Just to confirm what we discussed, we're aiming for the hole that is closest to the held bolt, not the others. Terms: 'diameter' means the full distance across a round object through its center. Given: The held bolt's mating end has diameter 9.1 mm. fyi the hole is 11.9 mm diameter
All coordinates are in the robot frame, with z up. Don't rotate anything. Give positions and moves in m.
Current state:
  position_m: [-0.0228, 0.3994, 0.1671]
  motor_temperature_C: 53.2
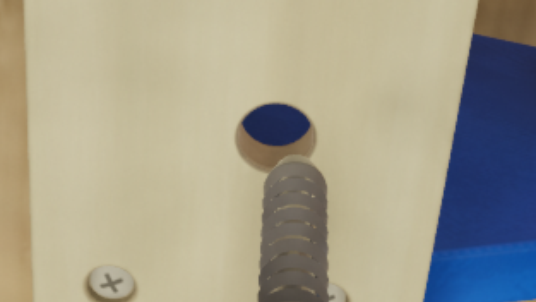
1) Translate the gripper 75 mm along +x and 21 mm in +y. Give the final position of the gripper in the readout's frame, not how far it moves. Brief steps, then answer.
Now at [-0.0228, 0.3994, 0.1671]
Move by [0.0750, 0.0210, 0.0000]
x: -0.0228 + 0.0750 = 0.0522
y: 0.3994 + 0.0210 = 0.4204
z: 0.1671 + 0.0000 = 0.1671
Answer: [0.0522, 0.4204, 0.1671]
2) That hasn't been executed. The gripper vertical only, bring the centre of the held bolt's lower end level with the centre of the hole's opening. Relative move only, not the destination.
[0.0000, 0.0000, -0.0209]
